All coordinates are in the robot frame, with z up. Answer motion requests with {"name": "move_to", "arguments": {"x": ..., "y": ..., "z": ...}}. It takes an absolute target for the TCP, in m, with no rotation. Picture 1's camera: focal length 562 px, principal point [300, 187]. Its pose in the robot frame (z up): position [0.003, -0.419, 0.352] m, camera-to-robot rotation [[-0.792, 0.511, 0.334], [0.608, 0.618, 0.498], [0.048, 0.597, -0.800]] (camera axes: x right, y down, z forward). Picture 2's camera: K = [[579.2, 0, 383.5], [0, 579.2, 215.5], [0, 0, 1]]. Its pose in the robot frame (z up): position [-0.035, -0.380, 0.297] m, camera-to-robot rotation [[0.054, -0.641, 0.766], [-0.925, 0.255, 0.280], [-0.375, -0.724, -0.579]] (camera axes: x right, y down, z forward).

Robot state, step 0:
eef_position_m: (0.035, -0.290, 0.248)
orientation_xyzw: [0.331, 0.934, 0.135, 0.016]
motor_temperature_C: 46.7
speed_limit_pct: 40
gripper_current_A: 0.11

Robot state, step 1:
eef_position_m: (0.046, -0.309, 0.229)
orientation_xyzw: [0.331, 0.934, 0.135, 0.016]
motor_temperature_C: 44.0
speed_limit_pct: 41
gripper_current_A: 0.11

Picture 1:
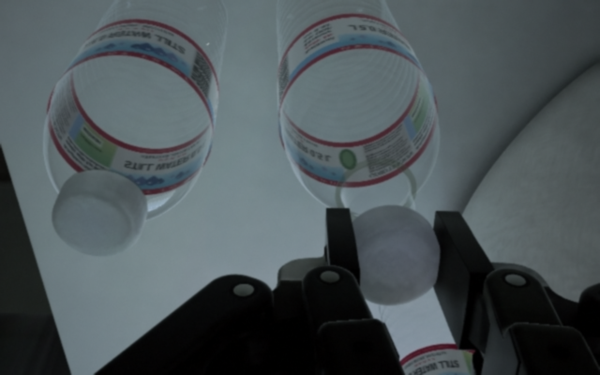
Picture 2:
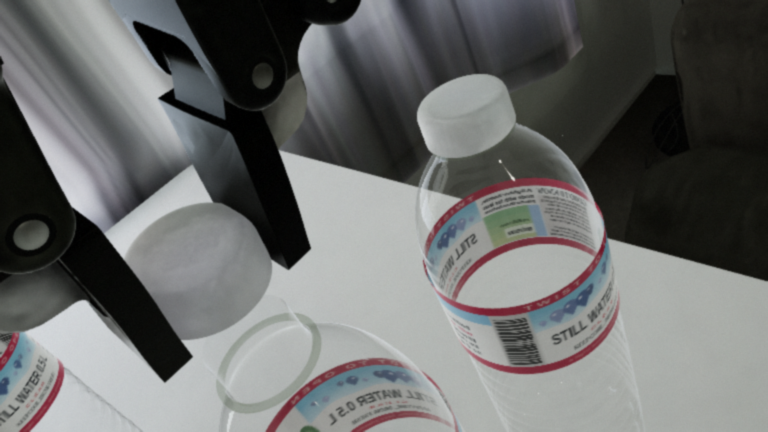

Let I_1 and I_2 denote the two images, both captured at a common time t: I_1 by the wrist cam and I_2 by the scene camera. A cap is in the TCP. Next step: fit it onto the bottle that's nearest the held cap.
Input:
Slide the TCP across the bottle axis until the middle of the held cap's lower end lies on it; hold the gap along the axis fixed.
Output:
{"name": "move_to", "arguments": {"x": 0.046, "y": -0.308, "z": 0.229}}
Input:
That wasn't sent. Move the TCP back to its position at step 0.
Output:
{"name": "move_to", "arguments": {"x": 0.035, "y": -0.290, "z": 0.248}}
